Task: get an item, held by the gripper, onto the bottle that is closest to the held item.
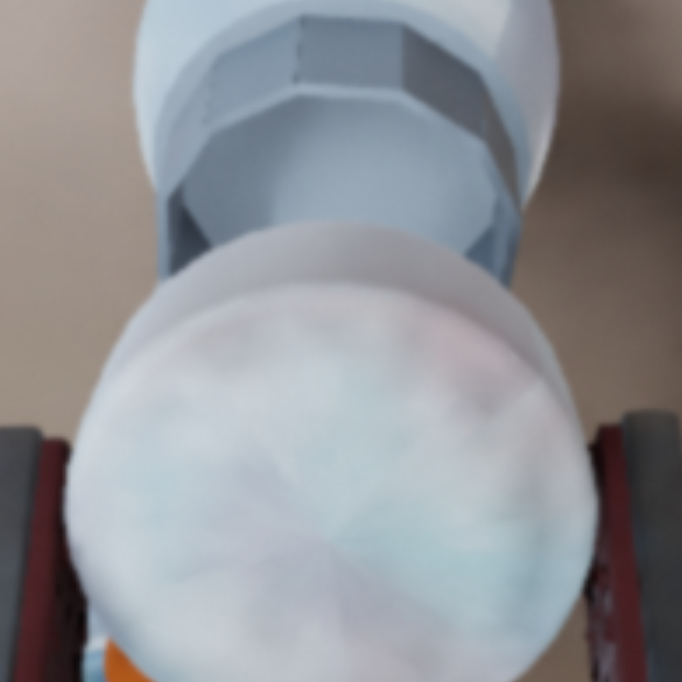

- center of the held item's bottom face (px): (332, 447)
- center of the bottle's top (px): (335, 251)
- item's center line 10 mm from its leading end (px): (330, 491)
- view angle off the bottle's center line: 35 degrees
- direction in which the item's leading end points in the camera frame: [0.05, -0.49, 0.87]
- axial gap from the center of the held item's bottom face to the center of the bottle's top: 31.6 mm
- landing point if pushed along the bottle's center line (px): (341, 272)

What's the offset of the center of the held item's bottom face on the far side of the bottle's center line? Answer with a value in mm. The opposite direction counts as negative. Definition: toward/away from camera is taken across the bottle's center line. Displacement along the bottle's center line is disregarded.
+3.2

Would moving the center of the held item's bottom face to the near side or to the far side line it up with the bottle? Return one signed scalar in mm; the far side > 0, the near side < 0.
-3.2

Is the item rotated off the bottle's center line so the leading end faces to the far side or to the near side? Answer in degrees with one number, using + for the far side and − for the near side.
+17

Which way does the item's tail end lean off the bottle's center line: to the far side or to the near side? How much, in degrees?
17 degrees to the near side

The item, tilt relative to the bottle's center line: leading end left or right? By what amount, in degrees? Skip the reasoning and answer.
0 degrees
